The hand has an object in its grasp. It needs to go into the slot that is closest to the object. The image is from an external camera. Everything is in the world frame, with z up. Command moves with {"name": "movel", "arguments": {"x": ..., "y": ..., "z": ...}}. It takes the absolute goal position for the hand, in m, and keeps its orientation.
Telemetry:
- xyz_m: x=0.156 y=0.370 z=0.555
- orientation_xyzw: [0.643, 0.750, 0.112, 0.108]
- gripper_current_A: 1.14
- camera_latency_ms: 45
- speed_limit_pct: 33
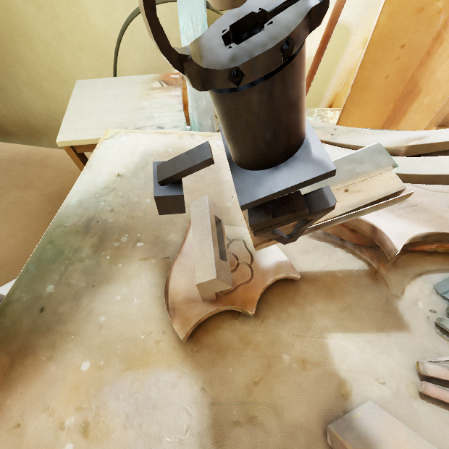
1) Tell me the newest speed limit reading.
33%
